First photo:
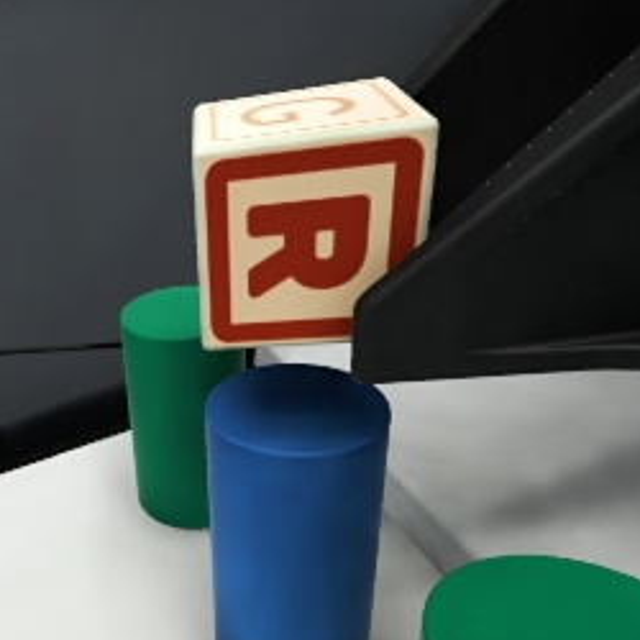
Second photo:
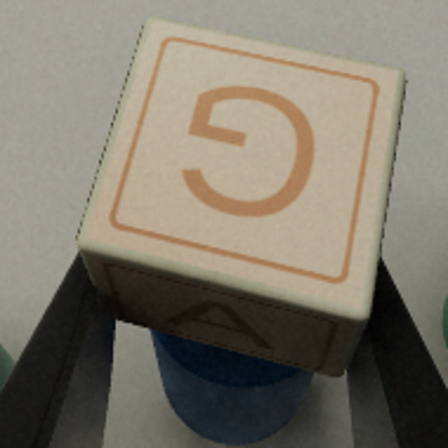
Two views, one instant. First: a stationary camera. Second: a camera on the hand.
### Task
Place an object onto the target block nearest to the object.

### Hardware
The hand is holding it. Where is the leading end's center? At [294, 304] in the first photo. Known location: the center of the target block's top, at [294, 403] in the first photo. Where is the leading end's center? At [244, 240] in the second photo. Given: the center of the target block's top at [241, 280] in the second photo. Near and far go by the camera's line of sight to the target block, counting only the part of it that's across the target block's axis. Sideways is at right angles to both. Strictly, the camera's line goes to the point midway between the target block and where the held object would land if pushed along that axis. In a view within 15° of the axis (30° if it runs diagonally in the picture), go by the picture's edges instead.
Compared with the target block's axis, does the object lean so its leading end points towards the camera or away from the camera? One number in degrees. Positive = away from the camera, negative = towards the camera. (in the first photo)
-1
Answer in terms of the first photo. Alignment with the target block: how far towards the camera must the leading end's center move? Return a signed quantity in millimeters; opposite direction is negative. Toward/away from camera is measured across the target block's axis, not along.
0
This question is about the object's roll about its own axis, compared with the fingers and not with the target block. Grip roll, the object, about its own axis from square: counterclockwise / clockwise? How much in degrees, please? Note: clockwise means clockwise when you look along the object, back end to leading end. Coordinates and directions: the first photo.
12 deg clockwise
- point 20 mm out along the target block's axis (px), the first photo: [296, 293]
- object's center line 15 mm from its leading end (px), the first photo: [295, 210]
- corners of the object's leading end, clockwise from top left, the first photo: [201, 275], [375, 260], [419, 343], [202, 354]
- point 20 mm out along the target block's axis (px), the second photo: [245, 237]
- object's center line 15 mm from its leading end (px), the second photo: [249, 199]
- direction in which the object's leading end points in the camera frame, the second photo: [0.03, 0.53, 0.85]
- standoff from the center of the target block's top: 18 mm
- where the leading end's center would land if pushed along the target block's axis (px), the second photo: [241, 278]
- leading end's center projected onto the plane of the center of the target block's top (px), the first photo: [292, 403]
